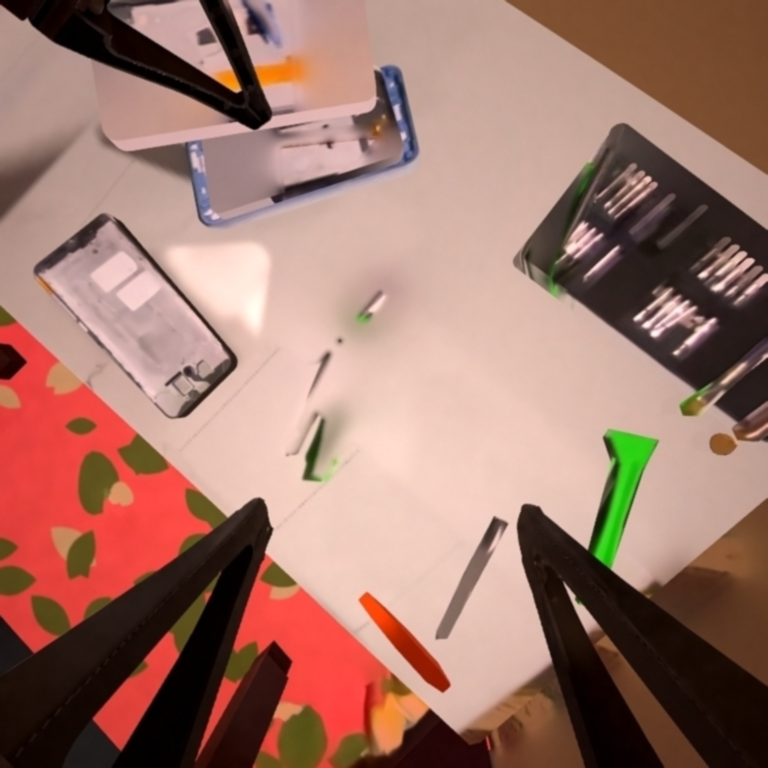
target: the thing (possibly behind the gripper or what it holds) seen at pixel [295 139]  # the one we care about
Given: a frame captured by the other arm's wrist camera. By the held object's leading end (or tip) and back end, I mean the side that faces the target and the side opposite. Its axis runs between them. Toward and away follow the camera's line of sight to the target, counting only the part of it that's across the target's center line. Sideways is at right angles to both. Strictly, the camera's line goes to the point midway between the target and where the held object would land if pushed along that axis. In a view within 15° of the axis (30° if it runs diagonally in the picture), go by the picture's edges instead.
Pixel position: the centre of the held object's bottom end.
[243, 66]
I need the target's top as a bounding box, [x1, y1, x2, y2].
[200, 65, 400, 211]
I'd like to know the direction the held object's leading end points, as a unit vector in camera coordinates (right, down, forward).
[-0.05, 0.07, 1.00]
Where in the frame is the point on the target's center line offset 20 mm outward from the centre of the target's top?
[283, 109]
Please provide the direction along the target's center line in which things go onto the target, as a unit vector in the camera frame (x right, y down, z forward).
[0.08, 0.03, 1.00]
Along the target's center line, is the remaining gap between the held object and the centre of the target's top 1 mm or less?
no
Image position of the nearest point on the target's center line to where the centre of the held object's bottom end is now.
[265, 68]
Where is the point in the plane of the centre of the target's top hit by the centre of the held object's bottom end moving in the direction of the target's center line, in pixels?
[278, 137]
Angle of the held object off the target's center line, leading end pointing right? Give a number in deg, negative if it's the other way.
-7.3
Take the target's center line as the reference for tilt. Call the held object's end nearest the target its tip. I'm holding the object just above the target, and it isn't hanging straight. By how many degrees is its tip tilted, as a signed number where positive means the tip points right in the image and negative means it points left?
-7.3°
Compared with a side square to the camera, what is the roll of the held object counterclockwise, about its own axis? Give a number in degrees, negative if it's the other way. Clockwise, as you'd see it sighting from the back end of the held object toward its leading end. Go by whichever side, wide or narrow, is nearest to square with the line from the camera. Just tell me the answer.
-8.2
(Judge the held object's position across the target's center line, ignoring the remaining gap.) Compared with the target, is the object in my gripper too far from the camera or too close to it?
It's too far from the camera.
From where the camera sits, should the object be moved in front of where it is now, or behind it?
in front
